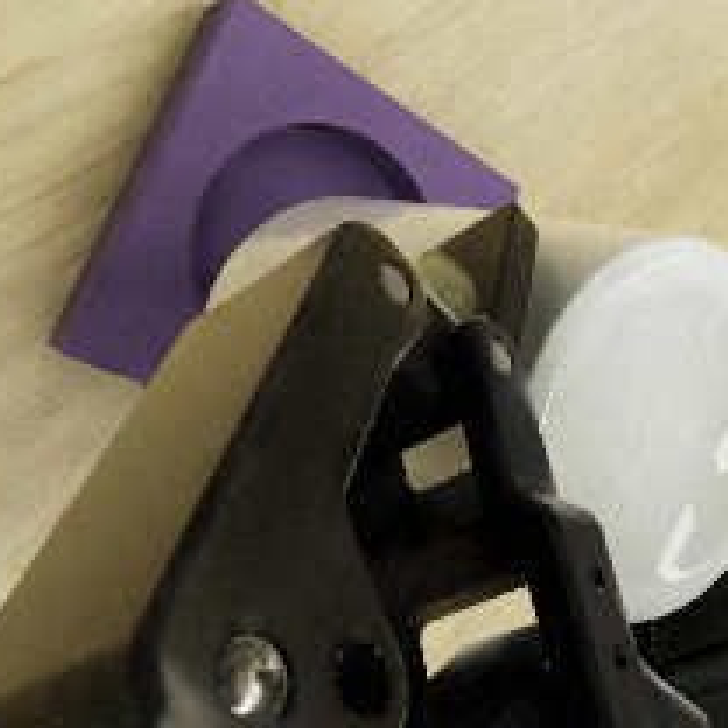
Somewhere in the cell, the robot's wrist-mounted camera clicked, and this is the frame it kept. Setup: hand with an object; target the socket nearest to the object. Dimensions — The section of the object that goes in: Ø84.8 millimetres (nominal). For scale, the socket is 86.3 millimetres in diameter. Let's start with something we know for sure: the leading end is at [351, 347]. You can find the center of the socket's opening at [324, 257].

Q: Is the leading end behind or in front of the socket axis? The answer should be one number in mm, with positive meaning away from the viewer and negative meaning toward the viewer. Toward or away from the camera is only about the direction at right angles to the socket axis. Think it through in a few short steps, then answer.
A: Leading end at [351, 347], socket at [324, 257]
Gap along the axis ≈ 47.8 mm
Pushed straight in, it lands at [287, 329]
Its miss has a component of 24.3 px toward the viewer
Scale that way ≈ 2.92 px/mm
Offset = 24.3 / 2.92 = 8.3 mm
Answer: -8.3

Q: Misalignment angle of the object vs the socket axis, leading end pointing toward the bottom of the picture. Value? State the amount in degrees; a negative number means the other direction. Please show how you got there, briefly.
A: Leading end at [351, 347]
50 mm back along its center line: [443, 372]
If it were straight, that would be at [442, 373]
The difference has a component of 1.1 px toward the top of the picture
At about 4.12 px/mm, that's 1.1 / 4.12 = 0.3 mm
Its tail end leans asin(0.3 / 50) = 0° that way
Answer: 0

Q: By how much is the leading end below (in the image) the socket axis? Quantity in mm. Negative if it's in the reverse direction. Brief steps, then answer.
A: Leading end at [351, 347], socket at [324, 257]
Gap along the axis ≈ 47.8 mm
Pushed straight in, it lands at [287, 329]
Its miss has a component of 77.7 px toward the bottom of the picture
Scale that way ≈ 3.03 px/mm
Offset = 77.7 / 3.03 = 25.6 mm
Answer: 25.6

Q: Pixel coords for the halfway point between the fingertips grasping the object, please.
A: [602, 361]

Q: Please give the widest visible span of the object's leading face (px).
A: 298 px

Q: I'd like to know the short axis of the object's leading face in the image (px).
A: 272 px

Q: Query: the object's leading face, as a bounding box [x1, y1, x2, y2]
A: [199, 196, 474, 491]

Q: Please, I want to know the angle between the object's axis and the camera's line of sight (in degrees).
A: 27°
